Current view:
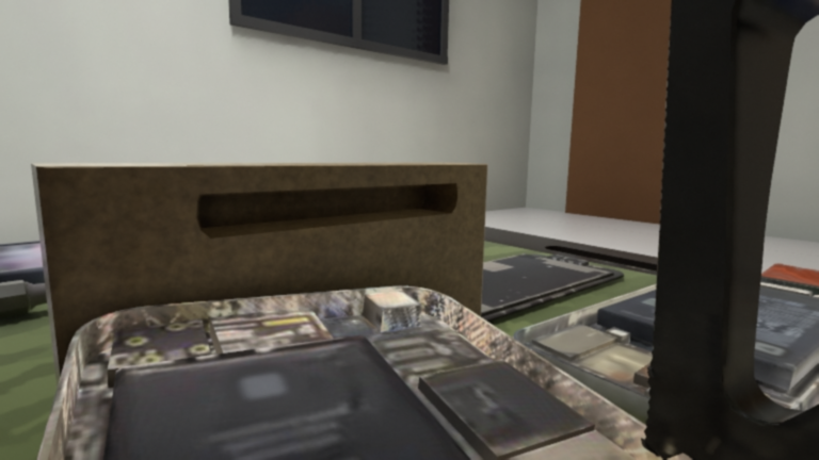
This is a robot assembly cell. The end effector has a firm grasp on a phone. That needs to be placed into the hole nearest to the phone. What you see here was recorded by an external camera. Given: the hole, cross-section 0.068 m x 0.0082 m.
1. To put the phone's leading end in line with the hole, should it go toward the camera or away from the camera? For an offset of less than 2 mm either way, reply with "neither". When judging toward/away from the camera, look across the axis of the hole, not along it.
away
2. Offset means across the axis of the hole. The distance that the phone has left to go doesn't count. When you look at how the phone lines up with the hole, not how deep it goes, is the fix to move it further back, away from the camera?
Yes
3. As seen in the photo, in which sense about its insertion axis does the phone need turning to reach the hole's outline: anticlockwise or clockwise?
anticlockwise
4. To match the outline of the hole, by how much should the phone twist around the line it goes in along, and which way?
Anticlockwise, 3°.
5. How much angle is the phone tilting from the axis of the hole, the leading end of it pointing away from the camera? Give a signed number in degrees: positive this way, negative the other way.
+9
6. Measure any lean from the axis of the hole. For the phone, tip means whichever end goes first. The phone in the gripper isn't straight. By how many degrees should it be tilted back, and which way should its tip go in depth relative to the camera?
9°, tip toward the camera
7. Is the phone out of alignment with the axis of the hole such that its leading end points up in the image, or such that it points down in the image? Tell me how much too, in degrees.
up, 10 deg
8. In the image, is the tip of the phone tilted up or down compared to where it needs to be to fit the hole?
up
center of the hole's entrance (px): [354, 205]
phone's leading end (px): [284, 307]
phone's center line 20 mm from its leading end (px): [317, 356]
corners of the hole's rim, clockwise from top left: [195, 194], [457, 183], [456, 212], [197, 239]
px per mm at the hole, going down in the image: 4.4
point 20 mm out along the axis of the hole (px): [412, 215]
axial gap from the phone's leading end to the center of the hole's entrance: 6 mm
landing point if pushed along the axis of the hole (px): [271, 300]
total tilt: 13 deg
